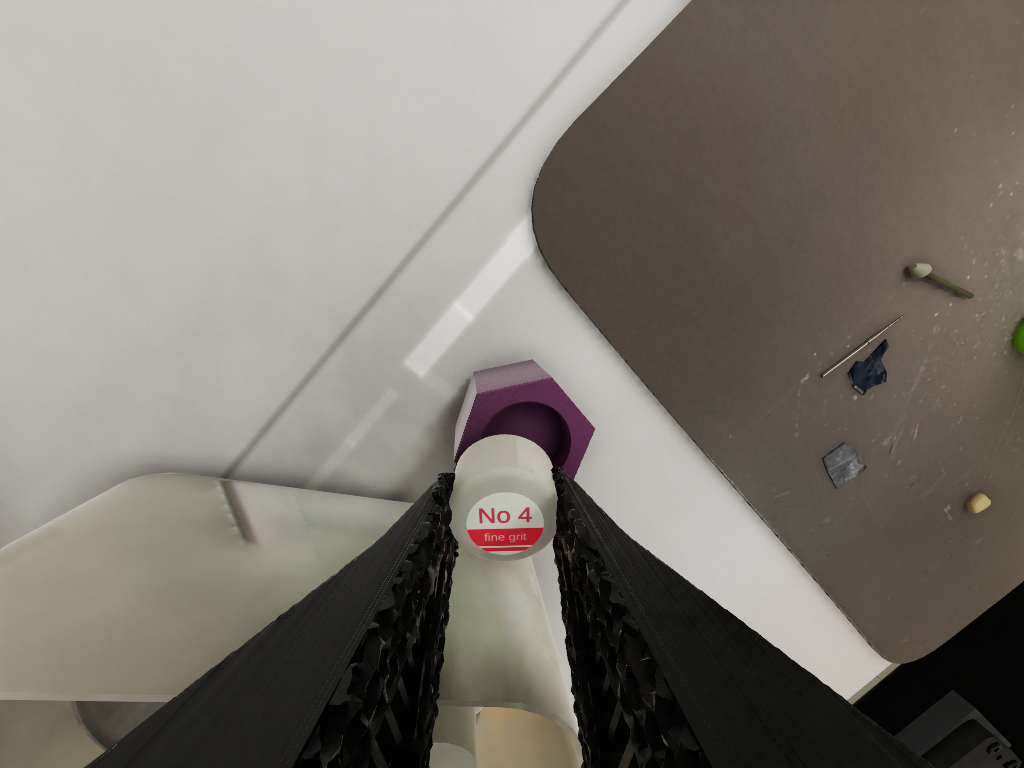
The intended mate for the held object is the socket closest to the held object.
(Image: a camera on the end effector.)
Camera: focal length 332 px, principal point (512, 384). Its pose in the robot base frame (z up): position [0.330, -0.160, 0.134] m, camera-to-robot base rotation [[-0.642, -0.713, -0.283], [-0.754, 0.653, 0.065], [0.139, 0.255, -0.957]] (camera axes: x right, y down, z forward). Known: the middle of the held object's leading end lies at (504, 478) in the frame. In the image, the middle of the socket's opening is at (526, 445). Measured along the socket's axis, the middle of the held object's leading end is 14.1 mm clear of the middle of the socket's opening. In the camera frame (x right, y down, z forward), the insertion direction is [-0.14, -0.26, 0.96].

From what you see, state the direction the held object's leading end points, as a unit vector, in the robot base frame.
[-0.02, -0.14, -0.99]

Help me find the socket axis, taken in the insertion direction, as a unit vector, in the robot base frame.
[0.00, 0.00, -1.00]
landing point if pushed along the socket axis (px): (499, 456)

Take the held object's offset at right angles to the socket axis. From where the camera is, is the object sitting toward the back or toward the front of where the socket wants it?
back

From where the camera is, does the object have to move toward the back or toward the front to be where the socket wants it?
front

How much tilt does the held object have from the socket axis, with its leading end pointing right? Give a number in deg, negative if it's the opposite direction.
+8

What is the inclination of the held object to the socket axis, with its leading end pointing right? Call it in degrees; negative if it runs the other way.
+8

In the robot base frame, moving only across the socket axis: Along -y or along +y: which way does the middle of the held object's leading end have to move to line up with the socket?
-y

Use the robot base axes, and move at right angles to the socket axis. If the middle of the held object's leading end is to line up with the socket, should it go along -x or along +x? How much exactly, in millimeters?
3 mm -x

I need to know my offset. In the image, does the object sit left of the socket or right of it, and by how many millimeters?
Left of it, 10 mm

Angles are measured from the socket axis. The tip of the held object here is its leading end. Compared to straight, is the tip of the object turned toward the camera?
Yes
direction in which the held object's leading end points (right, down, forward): [-0.02, -0.33, 0.94]
